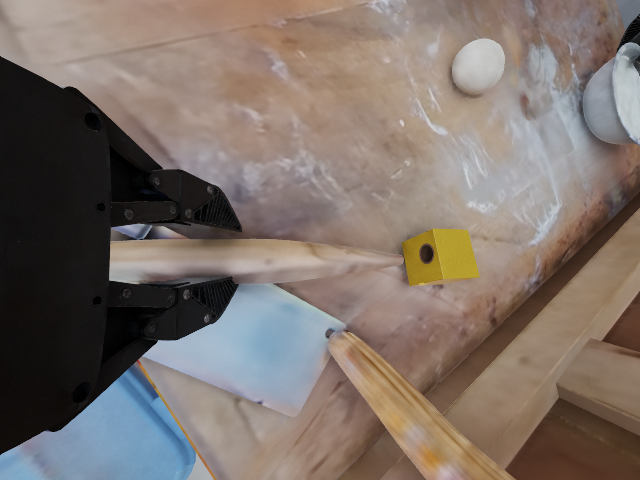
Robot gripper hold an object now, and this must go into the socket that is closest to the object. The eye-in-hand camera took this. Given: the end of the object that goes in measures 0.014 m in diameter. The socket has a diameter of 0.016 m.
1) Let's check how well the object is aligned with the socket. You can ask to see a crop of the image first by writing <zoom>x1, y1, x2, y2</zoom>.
<zoom>320, 180, 450, 310</zoom>
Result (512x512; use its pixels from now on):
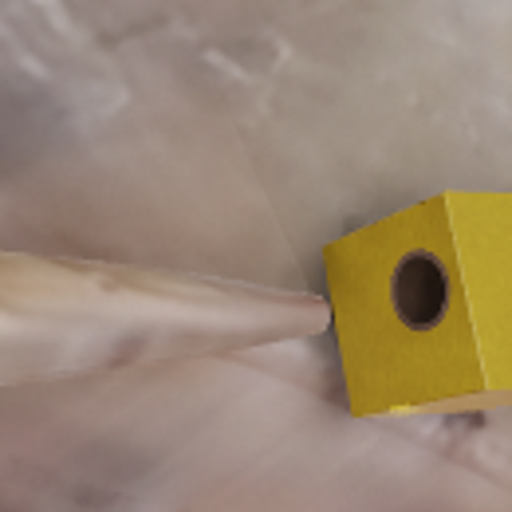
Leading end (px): (324, 314)
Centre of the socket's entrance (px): (419, 290)
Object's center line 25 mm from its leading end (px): (232, 315)
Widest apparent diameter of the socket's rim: 68 px
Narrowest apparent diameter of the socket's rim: 49 px
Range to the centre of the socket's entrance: 27.2 cm
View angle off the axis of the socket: 47.1°
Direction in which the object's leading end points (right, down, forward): [0.93, 0.02, 0.37]
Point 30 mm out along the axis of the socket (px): (315, 291)
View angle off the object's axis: 51.4°
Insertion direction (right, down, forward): [0.93, 0.01, 0.37]
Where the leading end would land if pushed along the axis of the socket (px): (414, 312)

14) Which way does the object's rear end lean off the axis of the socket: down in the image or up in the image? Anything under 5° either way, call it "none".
none

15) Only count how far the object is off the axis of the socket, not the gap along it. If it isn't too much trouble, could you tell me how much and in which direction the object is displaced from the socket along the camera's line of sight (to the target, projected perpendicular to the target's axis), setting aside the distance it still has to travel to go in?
2.0 mm away from the camera

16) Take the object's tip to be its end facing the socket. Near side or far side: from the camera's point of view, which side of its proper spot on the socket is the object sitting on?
Far side
